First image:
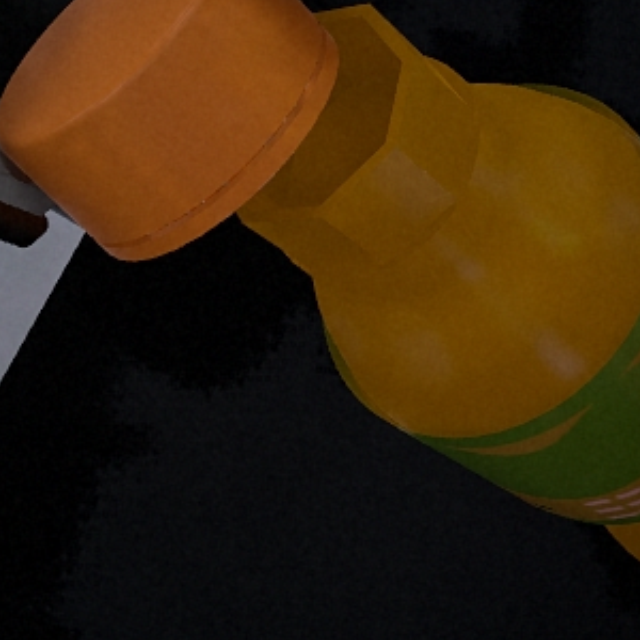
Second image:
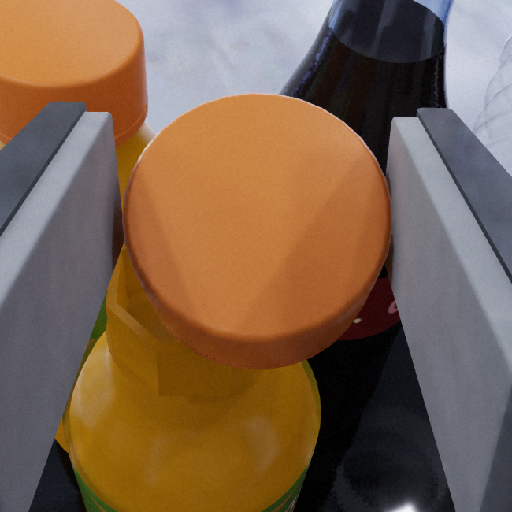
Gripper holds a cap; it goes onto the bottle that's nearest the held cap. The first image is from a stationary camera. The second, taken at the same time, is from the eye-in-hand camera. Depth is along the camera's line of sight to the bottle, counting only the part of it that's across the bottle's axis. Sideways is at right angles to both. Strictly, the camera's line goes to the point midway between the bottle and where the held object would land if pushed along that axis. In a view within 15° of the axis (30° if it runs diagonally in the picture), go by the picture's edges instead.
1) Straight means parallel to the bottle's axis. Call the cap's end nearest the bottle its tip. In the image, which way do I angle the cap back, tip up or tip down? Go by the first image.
Tip up
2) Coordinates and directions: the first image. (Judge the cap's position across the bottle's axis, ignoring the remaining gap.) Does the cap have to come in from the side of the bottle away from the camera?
Yes
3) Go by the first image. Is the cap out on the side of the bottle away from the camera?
Yes
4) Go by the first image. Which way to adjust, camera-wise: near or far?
Near.
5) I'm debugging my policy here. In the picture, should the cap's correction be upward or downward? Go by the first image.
Upward
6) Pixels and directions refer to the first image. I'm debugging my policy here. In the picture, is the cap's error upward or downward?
Downward
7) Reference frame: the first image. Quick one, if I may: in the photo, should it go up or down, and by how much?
Up, 8.2 mm
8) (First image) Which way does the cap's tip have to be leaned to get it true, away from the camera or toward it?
Away
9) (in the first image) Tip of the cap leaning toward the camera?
Yes
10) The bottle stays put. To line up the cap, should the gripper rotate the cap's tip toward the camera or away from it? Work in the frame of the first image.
Rotate the tip 19° away from the camera.
